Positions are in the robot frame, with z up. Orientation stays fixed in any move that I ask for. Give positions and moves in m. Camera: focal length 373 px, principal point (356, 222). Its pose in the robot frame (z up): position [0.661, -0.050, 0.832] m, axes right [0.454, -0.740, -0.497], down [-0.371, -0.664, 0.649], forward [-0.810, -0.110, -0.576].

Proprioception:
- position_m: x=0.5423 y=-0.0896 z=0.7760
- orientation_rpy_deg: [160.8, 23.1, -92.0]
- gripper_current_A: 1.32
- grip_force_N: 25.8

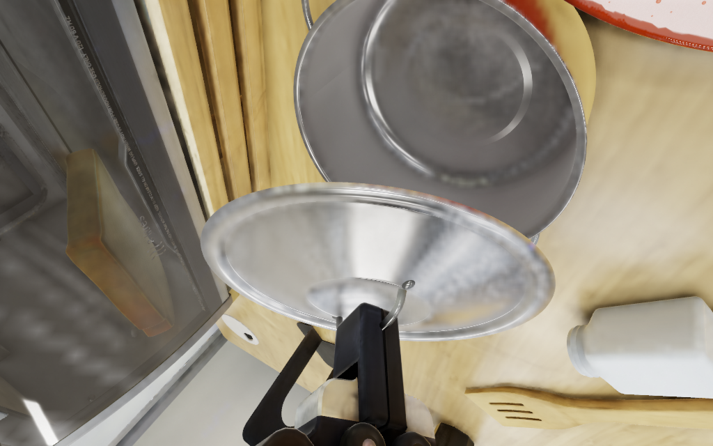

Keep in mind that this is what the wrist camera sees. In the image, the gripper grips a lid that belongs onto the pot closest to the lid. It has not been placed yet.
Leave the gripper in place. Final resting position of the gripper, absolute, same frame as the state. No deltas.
x=0.5423 y=-0.0896 z=0.7760
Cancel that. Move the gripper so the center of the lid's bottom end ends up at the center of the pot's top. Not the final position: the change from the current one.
x=0.0172 y=0.0197 z=-0.0508
